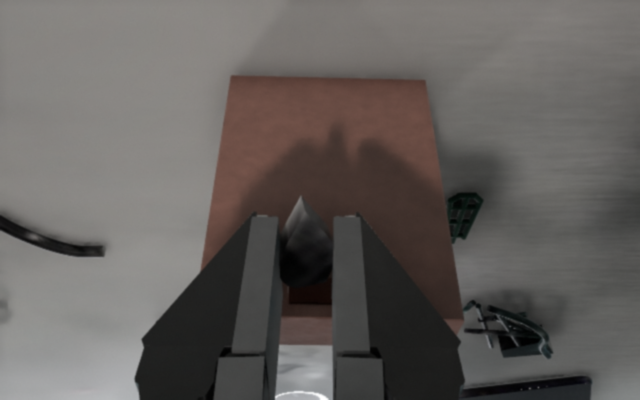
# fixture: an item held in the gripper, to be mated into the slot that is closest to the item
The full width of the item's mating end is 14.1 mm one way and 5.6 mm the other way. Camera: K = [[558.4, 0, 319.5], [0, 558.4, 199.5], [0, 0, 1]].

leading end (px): [305, 278]
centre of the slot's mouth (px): [318, 290]
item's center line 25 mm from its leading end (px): [306, 203]
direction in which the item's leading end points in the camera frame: [-0.03, 0.76, 0.65]
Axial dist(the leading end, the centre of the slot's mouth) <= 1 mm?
no
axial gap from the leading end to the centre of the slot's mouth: 12.0 mm
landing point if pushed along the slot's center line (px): [304, 300]
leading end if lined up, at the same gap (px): [319, 268]
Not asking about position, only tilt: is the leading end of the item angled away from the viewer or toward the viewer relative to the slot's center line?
toward
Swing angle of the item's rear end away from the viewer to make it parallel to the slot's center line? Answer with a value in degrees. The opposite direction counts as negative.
-12
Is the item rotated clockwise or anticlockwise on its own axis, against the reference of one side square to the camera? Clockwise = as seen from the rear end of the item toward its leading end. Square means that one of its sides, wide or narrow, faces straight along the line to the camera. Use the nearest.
anticlockwise
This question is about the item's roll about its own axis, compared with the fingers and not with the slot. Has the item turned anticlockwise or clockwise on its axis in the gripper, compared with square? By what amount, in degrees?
anticlockwise, 11°
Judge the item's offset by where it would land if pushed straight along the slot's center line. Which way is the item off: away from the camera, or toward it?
toward
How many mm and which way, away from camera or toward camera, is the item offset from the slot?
3.1 mm toward the camera.
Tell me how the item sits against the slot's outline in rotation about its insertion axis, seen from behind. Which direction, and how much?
Counterclockwise, 11 degrees
